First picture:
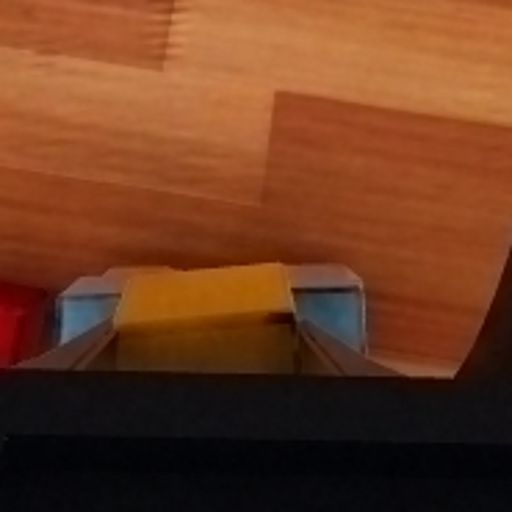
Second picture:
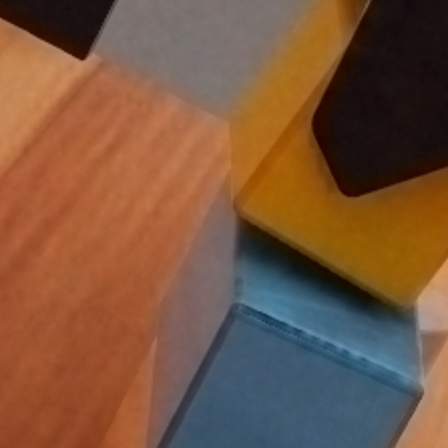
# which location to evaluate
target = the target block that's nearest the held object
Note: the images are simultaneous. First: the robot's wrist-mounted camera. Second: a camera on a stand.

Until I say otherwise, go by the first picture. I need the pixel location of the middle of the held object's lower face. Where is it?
(213, 351)
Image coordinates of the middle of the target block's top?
(210, 375)
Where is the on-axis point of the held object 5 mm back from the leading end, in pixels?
(212, 361)
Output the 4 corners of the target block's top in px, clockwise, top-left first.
(54, 295), (362, 285), (375, 459), (48, 472)
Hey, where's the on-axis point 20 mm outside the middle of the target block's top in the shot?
(209, 404)
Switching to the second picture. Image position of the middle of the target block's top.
(329, 261)
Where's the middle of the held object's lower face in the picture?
(312, 219)
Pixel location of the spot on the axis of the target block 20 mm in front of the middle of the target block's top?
(393, 141)
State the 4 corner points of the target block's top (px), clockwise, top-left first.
(240, 143), (415, 223), (429, 392), (232, 304)
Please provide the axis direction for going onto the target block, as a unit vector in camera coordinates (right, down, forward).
[-0.43, 0.84, 0.34]
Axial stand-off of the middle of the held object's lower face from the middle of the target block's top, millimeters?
4.4 mm
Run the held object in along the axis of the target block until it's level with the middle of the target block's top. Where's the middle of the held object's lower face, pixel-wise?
(298, 245)
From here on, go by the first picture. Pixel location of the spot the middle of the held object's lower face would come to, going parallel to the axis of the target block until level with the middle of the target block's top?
(213, 346)
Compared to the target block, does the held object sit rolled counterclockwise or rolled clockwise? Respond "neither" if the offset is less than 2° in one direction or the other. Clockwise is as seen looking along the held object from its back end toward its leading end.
counterclockwise
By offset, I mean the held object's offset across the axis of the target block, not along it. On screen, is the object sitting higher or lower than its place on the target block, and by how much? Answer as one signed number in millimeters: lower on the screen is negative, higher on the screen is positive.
+4.8 mm
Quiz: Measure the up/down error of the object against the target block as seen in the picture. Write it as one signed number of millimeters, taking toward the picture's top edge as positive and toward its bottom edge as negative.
+4.8 mm
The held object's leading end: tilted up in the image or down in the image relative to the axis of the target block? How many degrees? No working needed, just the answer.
8° up
